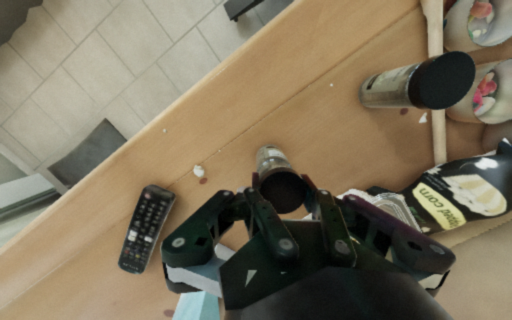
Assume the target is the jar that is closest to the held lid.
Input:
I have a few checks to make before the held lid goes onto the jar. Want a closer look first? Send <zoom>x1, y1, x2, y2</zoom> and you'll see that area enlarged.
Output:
<zoom>230, 120, 330, 220</zoom>
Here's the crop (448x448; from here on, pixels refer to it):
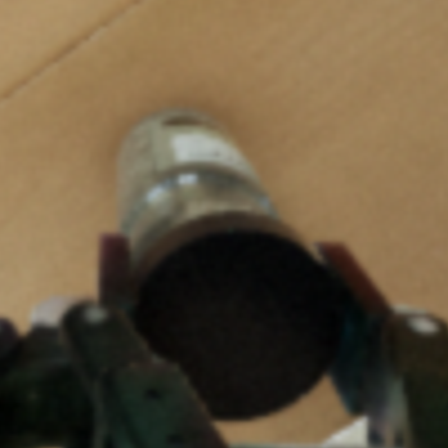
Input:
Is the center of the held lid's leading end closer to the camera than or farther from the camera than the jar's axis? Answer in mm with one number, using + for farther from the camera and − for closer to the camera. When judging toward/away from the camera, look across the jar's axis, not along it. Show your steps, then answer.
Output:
Leading end at (228, 306), jar at (208, 278)
Gap along the axis ≈ 3.2 mm
Pushed straight on, it lands at (225, 299)
Its miss has a component of 24.3 px farther from the camera
Scale that way ≈ 4.22 px/mm
Offset = 24.3 / 4.22 = 5.8 mm
=> 5.8
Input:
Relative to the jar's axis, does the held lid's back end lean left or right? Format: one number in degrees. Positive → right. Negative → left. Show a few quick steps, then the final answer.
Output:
Leading end at (228, 306)
10 mm back along its center line: (236, 329)
If it were straight, that would be at (235, 329)
The difference has a component of 0.2 px right
At about 5.07 px/mm, that's 0.2 / 5.07 = 0.0 mm
Its back end leans asin(0.0 / 10) = 0° that way
=> 0
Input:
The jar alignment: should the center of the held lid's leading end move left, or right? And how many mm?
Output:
2.4 mm left
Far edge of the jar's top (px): (230, 349)
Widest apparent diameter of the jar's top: 167 px
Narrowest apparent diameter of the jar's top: 151 px
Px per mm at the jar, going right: 4.7
